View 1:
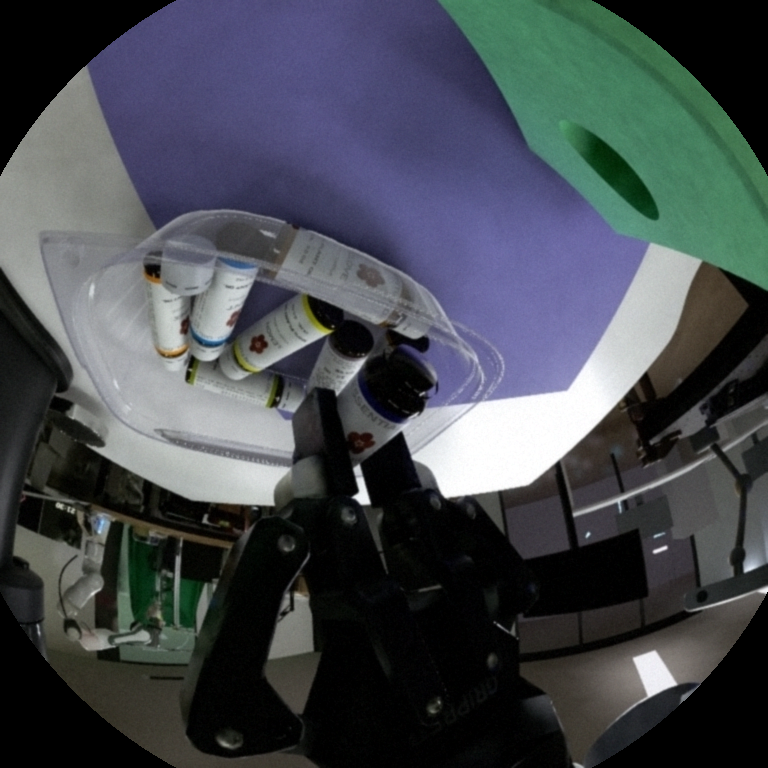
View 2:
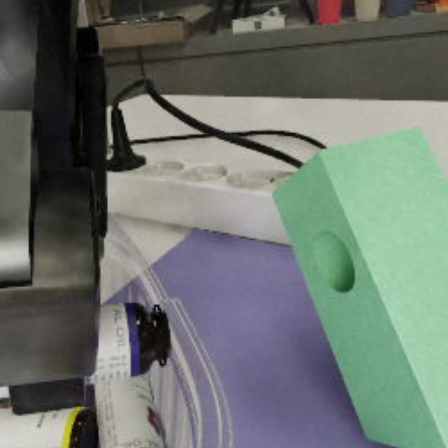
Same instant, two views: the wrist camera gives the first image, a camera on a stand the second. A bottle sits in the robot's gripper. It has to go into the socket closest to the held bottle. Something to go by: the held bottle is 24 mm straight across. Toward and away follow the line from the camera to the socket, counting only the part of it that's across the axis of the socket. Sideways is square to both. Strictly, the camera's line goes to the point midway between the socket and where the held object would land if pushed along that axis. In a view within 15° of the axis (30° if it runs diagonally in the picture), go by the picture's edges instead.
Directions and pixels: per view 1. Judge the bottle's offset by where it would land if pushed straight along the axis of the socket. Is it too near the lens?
No
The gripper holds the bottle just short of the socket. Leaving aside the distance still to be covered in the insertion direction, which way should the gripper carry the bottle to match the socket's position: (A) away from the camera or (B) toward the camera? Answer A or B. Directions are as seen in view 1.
B
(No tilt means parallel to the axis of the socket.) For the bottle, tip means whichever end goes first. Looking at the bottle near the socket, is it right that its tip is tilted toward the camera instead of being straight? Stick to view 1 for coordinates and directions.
No
